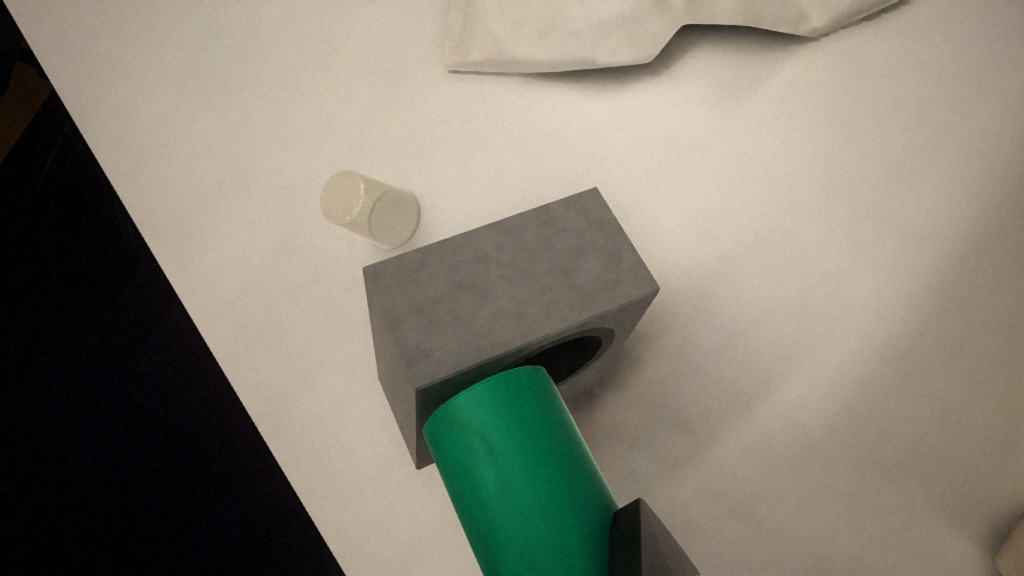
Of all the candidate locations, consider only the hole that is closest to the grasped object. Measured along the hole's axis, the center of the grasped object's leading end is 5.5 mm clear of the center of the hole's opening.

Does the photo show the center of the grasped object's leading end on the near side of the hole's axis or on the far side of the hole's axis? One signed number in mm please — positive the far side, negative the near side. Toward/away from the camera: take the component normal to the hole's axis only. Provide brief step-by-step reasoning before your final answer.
Leading end at (485, 400), hole at (540, 374)
Gap along the axis ≈ 5.5 mm
Pushed straight in, it lands at (475, 379)
Its miss has a component of 25.3 px to the near side
Scale that way ≈ 1.11 px/mm
Offset = 25.3 / 1.11 = 22.8 mm
Final answer: -22.8

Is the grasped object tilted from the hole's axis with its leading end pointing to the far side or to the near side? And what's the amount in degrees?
Far side, 1°

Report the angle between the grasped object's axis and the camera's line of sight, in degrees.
74°

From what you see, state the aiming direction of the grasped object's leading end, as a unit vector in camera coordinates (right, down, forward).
[-0.44, -0.81, 0.39]

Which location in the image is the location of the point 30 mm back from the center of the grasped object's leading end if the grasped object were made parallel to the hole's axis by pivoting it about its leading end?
(546, 528)
